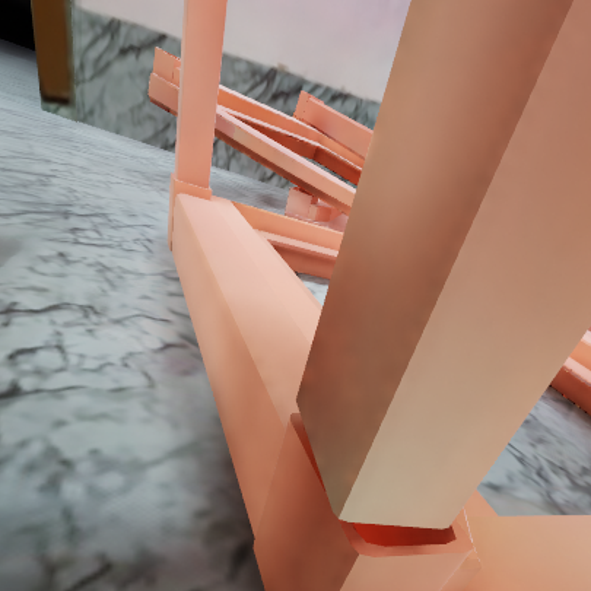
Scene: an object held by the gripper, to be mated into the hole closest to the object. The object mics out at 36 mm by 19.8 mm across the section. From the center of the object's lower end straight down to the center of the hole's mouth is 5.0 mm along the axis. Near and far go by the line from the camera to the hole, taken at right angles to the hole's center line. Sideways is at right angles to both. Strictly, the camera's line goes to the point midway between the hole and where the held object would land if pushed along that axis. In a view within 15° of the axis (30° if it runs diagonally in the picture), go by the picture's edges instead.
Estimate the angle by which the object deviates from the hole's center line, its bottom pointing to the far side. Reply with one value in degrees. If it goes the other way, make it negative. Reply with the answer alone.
0

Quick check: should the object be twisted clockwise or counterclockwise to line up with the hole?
counterclockwise

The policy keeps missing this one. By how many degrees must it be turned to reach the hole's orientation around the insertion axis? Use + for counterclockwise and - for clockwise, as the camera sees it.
7°

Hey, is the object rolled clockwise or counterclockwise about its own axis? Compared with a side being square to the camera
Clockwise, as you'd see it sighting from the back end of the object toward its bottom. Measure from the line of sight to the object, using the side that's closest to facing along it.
counterclockwise

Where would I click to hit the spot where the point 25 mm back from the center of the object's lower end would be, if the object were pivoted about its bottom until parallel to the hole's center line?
(428, 308)

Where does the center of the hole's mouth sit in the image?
(372, 474)

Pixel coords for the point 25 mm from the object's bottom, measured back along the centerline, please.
(428, 308)

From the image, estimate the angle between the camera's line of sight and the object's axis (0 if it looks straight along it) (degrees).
61

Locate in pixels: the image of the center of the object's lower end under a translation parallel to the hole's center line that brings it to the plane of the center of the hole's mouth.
(353, 475)

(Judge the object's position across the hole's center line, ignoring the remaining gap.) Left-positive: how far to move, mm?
-3 mm

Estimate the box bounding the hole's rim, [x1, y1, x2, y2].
[296, 417, 465, 548]

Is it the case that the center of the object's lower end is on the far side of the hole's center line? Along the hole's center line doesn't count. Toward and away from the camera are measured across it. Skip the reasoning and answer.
no

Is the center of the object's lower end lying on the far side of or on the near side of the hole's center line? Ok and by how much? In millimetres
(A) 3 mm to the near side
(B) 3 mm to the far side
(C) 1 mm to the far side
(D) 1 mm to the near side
A

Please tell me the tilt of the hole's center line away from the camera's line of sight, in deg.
59

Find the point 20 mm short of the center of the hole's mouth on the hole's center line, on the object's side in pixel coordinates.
(419, 376)
